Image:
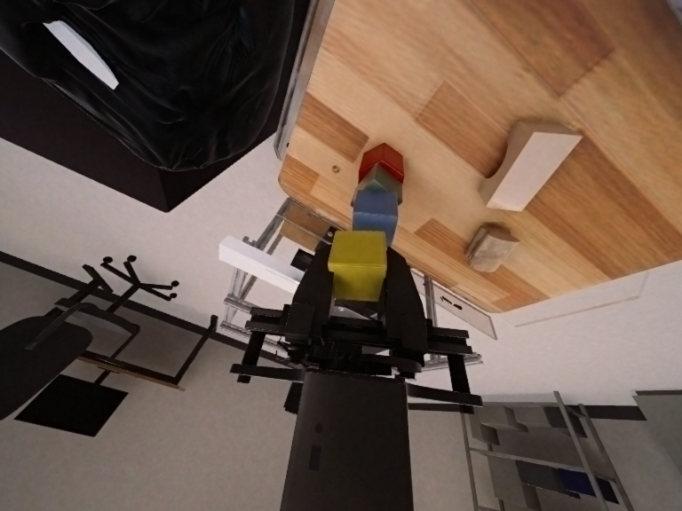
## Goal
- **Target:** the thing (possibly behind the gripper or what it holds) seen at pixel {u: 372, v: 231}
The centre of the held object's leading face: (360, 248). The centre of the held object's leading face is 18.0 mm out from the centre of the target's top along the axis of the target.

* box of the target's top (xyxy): [351, 211, 398, 249]
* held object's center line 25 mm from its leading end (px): (356, 278)
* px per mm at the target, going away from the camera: 1.1
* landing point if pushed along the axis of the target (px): (364, 230)

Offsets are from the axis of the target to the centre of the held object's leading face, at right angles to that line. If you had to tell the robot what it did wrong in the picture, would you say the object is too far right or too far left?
I'd say it's too far left.

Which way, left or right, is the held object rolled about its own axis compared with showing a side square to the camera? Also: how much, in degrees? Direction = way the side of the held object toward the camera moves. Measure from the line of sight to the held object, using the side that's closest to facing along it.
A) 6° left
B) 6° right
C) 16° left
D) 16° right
A

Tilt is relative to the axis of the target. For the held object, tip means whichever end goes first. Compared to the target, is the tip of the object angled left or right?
Left.

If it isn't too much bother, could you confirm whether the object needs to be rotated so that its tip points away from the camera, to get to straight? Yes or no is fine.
No

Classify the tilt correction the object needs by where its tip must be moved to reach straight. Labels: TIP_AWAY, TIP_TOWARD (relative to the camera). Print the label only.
TIP_TOWARD
